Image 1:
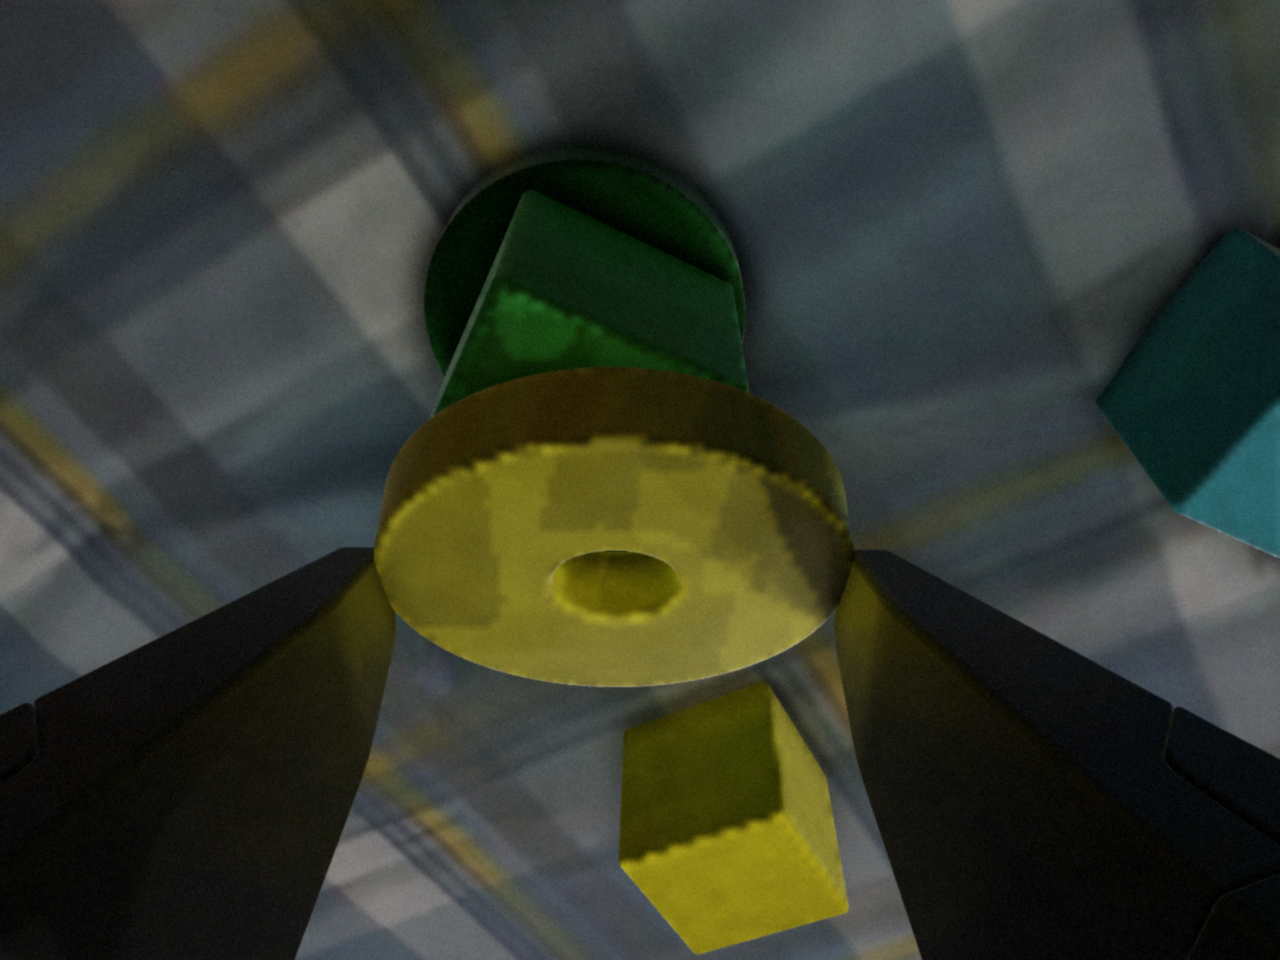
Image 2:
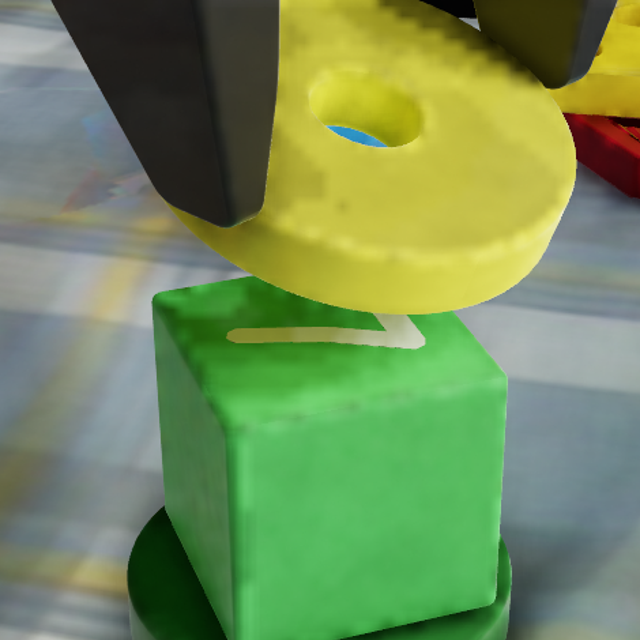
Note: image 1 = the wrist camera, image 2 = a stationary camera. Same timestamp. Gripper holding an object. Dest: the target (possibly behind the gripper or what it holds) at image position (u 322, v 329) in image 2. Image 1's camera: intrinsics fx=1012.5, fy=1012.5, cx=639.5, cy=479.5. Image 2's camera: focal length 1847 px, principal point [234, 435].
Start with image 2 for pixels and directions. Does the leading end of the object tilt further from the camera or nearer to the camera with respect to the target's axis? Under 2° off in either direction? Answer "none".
Further
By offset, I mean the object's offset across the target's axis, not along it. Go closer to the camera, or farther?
Closer.
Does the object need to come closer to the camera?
Yes.
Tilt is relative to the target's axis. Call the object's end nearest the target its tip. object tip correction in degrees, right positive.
15
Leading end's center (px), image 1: [615, 517]
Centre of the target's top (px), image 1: [570, 445]
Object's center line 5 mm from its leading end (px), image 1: [615, 561]
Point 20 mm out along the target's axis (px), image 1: [555, 555]
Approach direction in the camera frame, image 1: [0.02, -0.55, 0.83]
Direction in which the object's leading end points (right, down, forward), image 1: [-0.01, -0.81, 0.59]
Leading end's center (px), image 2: [347, 166]
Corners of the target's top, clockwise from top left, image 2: [146, 289], [403, 243], [514, 373], [227, 430]
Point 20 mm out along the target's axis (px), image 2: [320, 155]
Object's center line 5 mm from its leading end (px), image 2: [360, 128]
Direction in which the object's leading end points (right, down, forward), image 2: [-0.22, 0.66, 0.72]
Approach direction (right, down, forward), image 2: [0.03, 0.84, 0.55]
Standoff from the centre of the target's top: 1.6 cm
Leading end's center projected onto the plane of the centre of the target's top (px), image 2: [347, 304]
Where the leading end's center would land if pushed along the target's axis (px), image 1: [620, 431]
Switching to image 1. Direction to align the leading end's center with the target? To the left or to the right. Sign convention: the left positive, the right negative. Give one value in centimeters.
+0.5
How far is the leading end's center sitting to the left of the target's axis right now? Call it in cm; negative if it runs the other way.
-0.5
